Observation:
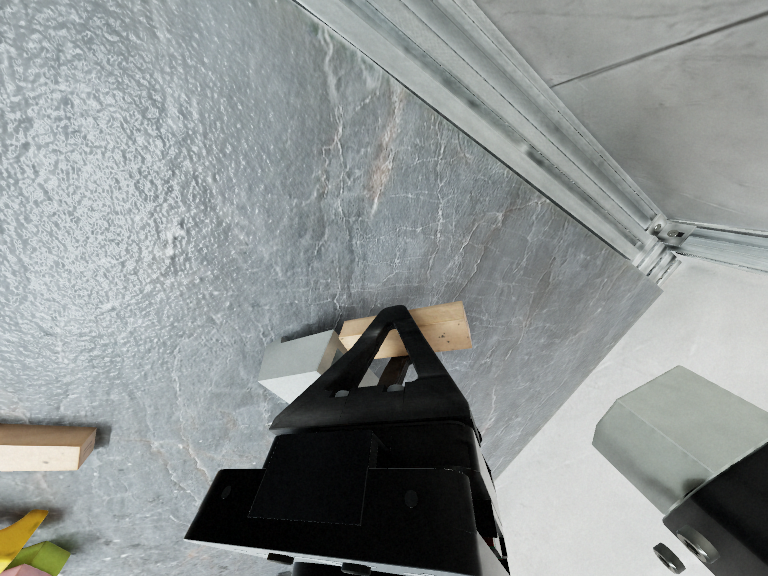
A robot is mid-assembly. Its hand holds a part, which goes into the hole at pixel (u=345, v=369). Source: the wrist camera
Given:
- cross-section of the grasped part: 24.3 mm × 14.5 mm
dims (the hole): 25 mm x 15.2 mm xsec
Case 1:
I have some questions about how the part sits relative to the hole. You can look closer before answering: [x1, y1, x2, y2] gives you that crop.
[260, 260, 480, 480]
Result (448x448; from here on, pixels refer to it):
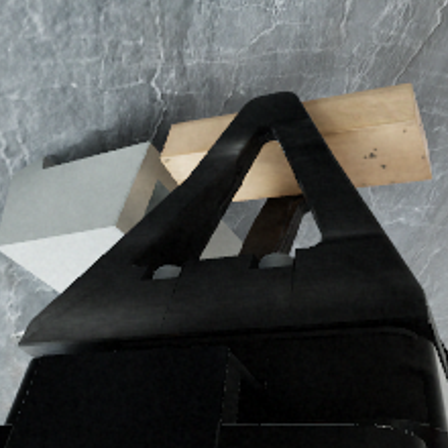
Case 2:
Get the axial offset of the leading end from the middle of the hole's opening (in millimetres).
3 mm
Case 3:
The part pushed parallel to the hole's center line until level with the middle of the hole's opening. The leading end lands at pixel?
[175, 167]
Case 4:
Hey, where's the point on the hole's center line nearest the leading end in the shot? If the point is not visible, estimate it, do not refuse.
[180, 221]
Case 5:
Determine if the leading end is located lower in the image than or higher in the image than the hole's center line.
Higher
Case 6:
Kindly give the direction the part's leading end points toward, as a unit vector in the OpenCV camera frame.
[-0.92, 0.20, 0.34]
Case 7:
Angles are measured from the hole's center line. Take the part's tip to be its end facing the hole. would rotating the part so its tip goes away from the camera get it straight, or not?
yes
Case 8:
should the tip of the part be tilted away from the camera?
yes
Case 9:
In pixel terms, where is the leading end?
[182, 165]
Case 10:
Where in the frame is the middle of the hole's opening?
[173, 223]
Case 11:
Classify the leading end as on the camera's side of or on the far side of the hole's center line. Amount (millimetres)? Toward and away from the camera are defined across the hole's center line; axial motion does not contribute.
Far side, 5 mm
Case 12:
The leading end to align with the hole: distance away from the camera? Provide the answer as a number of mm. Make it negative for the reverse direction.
-5
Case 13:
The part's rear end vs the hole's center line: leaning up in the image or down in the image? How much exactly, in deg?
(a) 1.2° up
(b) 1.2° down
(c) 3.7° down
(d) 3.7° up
c
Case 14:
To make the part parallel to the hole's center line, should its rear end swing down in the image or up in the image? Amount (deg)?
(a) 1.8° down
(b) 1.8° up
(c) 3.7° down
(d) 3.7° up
d
